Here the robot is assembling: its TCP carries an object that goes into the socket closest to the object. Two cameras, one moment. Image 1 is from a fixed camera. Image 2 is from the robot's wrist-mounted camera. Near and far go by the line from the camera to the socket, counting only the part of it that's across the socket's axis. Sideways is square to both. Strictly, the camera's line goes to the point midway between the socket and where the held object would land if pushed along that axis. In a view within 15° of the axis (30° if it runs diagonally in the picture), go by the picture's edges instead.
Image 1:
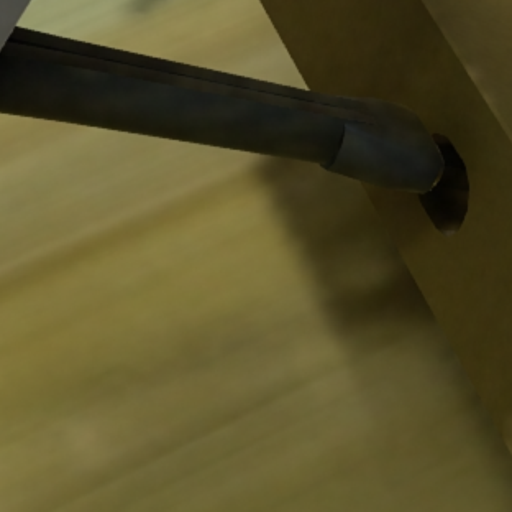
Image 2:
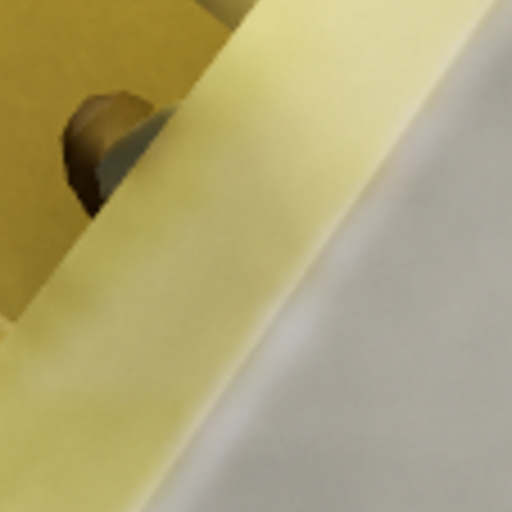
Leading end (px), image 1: (426, 151)
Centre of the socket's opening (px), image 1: (441, 182)
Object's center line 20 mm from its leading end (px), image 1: (270, 123)
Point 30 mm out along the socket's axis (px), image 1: (203, 145)
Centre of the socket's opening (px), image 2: (177, 201)
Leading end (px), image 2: (191, 236)
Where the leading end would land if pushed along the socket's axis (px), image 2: (166, 255)
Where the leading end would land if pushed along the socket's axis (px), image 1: (448, 155)
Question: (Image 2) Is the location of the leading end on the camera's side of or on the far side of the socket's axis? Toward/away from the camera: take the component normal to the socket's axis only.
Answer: Camera's side
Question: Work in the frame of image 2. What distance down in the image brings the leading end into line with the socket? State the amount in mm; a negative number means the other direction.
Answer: -2
